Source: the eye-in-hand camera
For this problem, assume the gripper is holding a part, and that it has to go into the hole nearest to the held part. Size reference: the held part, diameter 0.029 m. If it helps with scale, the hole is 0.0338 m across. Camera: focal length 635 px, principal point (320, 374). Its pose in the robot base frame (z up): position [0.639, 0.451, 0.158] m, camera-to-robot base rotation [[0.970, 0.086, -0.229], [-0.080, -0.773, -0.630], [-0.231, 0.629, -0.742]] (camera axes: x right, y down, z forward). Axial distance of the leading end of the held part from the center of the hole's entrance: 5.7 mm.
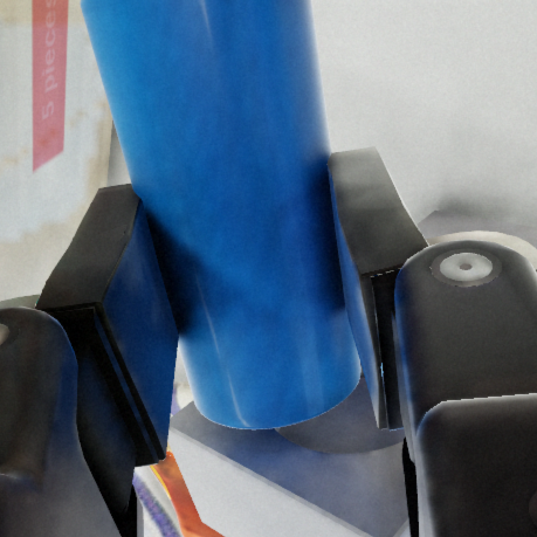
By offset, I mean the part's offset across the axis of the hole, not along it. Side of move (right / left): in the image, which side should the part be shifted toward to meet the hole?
Right

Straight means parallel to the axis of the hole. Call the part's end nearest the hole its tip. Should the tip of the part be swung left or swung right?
It should be swung right.

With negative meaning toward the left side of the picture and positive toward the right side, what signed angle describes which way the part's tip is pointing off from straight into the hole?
-2°

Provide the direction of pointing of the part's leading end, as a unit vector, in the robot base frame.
[0.11, -0.98, 0.15]

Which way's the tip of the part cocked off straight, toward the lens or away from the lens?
Toward

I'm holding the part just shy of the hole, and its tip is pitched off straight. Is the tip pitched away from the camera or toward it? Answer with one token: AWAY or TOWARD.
TOWARD

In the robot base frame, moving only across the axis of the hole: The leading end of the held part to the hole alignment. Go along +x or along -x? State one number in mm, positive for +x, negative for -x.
12

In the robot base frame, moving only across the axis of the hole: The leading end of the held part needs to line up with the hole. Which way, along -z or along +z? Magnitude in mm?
-z, 7 mm

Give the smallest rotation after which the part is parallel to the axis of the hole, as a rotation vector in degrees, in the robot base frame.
[9, 1, -2]

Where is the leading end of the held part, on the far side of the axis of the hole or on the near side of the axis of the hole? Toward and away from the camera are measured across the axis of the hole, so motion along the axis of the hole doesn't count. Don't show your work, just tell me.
Near side

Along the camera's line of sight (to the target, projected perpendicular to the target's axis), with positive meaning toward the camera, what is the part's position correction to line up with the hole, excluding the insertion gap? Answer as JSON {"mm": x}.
{"mm": -2}

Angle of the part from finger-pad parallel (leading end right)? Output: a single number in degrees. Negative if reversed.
1
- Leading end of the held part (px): (278, 383)
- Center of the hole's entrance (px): (355, 386)
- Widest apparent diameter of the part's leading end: 169 px
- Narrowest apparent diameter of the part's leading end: 82 px
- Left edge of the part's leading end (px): (195, 398)
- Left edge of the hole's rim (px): (263, 405)
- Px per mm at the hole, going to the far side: 3.5
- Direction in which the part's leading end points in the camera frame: [0.15, 0.86, 0.48]
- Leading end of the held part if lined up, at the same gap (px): (351, 361)
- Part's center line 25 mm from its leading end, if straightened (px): (245, 254)
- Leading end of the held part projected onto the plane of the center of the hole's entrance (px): (284, 407)
